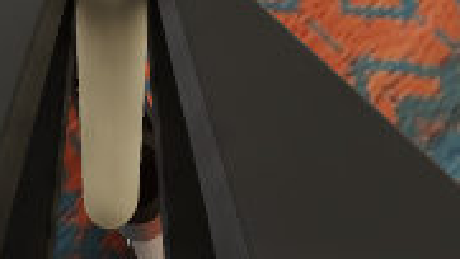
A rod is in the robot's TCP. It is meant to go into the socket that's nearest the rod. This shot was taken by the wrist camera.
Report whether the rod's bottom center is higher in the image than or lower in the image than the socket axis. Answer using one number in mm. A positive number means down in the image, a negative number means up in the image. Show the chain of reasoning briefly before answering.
Bottom at (110, 194), socket at (136, 174)
Gap along the axis ≈ 2.9 mm
Pushed straight in, it lands at (111, 197)
Its miss has a component of 22.6 px down in the image
Scale that way ≈ 5.05 px/mm
Offset = 22.6 / 5.05 = 4.5 mm
Final answer: 4.5
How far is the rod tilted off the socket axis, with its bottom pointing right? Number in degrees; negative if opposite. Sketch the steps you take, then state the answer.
Bottom at (110, 194)
50 mm back along its center line: (111, 78)
If it were straight, that would be at (91, 143)
The difference has a component of 17.4 px right
At about 5.1 px/mm, that's 17.4 / 5.1 = 3.4 mm
Its back end leans asin(3.4 / 50) = 4° that way, so its bottom points left
Final answer: -4
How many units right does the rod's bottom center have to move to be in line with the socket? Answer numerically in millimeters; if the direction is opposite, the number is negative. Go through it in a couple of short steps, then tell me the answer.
Bottom at (110, 194), socket at (136, 174)
Gap along the axis ≈ 2.9 mm
Pushed straight in, it lands at (111, 197)
Its miss has a component of 24.1 px left
Scale that way ≈ 3.99 px/mm
Offset = 24.1 / 3.99 = 6.0 mm
Final answer: 6.0
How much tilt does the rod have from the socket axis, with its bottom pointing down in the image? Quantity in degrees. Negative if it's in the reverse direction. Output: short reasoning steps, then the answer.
Bottom at (110, 194)
50 mm back along its center line: (111, 78)
If it were straight, that would be at (91, 143)
The difference has a component of 66.6 px up in the image
At about 5.99 px/mm, that's 66.6 / 5.99 = 11.1 mm
Its back end leans asin(11.1 / 50) = 13° that way, so its bottom points down in the image
Final answer: 13
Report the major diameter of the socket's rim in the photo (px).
67 px
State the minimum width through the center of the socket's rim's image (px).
53 px
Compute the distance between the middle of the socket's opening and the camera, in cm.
19.1 cm
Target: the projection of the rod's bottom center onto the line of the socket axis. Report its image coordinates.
(135, 171)
